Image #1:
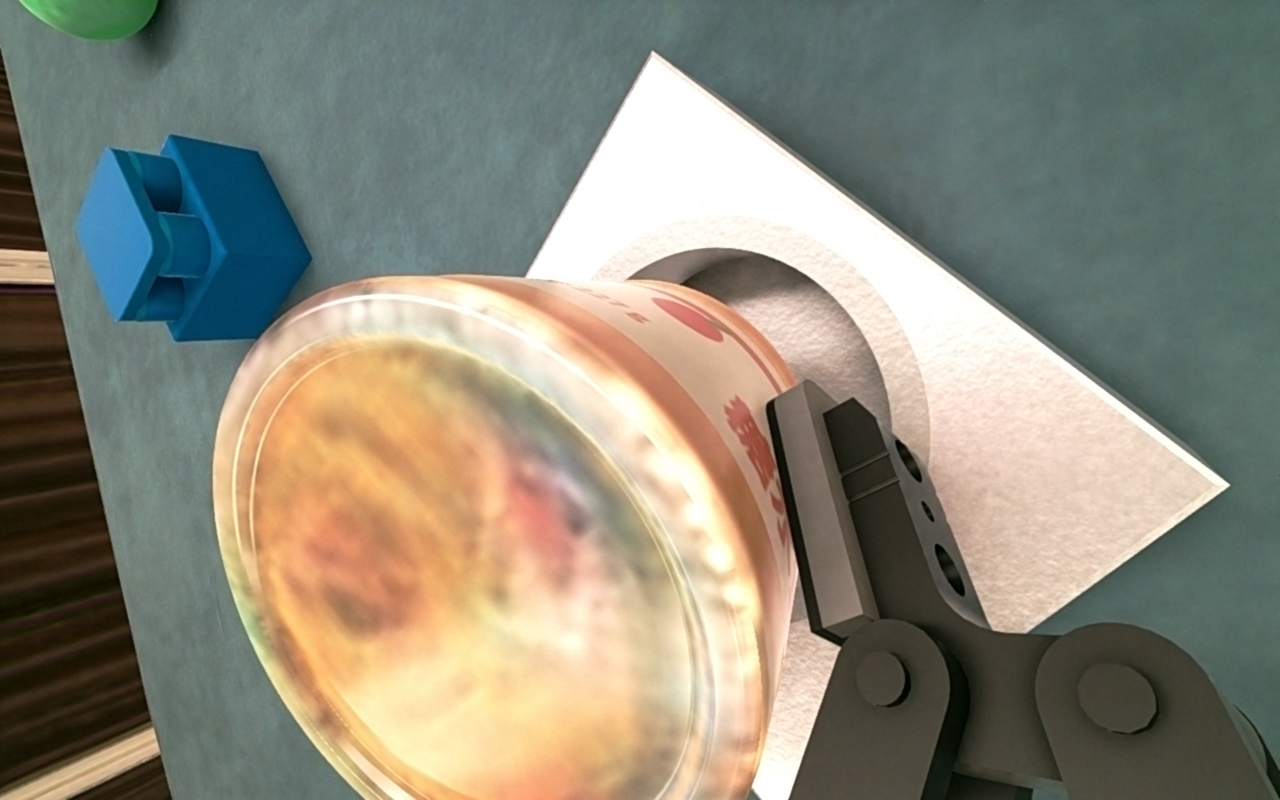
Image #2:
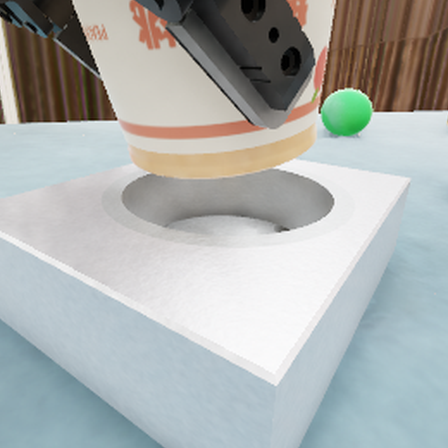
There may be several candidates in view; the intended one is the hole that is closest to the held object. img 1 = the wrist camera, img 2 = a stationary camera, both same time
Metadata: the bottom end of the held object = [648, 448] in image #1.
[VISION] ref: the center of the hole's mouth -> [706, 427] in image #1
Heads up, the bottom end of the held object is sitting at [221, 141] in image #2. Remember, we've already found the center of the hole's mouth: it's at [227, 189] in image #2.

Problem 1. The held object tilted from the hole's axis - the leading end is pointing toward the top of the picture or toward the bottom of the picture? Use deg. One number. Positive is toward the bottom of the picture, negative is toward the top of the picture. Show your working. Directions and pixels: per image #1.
Leading end at [648, 448]
50 mm back along its center line: [515, 553]
If it were straight, that would be at [484, 507]
The difference has a component of 53.7 px toward the bottom of the picture
At about 6.49 px/mm, that's 53.7 / 6.49 = 8.3 mm
Its rear end leans asin(8.3 / 50) = 10° that way, so its leading end points toward the top of the picture
Answer: -10

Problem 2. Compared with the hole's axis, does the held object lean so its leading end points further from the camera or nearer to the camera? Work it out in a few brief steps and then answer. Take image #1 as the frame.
If it were straight, the held object would be seen about 33° from end-on
It's seen about 31° from end-on
Its rear end leans 33 - 31 = 2° nearer to the camera, so its leading end points further from the camera
Answer: Further

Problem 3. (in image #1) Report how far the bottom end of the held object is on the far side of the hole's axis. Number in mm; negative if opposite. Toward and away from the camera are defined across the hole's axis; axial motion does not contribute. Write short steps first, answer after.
Image #1: leading end at [648, 448], hole at [706, 427]
Image #2: leading end at [221, 141], hole at [227, 189]
Let g be the gap along the axis, d the offset away from image #1's camera, and s the offset downward in image #1
s ≈ -0.1 mm
In image #1 it looks 13.7 mm out along the axis: 0.46 g + 0.89 d = 13.7
In image #2 it looks 19.5 mm out along the axis: 0.95 g + 0.29 d - 0.16 s = 19.5
Solving: g = 18.8 mm, d = 5.7 mm
Answer: 5.7
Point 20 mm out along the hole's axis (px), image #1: [666, 441]
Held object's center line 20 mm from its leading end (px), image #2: [216, 90]
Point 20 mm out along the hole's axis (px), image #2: [228, 141]
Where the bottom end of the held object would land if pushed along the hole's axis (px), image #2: [221, 185]
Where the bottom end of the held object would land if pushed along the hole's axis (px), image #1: [687, 433]
